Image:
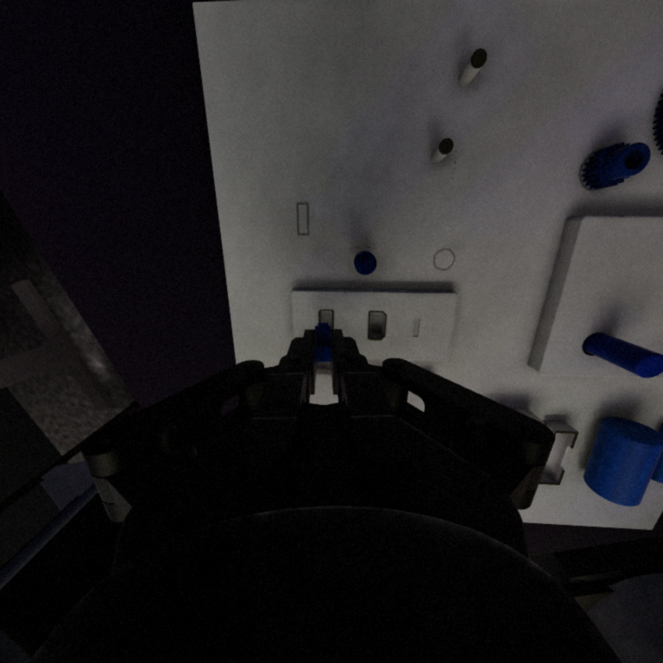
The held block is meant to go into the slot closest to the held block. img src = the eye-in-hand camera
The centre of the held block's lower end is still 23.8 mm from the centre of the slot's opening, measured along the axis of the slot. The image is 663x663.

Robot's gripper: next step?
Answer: Swing the held block's rear end 6.5 deg left and 2.9 deg toward the camera, pivoting on its leading end. Roll it 3.3 deg clockwise, as seen from its rear end. Then guide it straight in.

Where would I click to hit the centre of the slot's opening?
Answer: (326, 324)

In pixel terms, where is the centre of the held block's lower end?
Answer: (323, 335)

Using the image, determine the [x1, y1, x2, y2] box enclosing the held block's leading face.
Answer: [317, 322, 329, 348]

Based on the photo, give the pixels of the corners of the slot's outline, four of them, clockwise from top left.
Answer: (320, 310), (332, 311), (332, 337), (320, 337)

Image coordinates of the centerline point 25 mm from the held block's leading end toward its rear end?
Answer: (324, 353)

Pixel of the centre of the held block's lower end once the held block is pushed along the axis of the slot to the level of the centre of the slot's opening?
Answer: (326, 324)

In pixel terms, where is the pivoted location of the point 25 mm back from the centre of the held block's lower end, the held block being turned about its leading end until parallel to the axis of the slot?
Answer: (320, 350)

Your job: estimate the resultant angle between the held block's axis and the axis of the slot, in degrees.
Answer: 7.1 deg
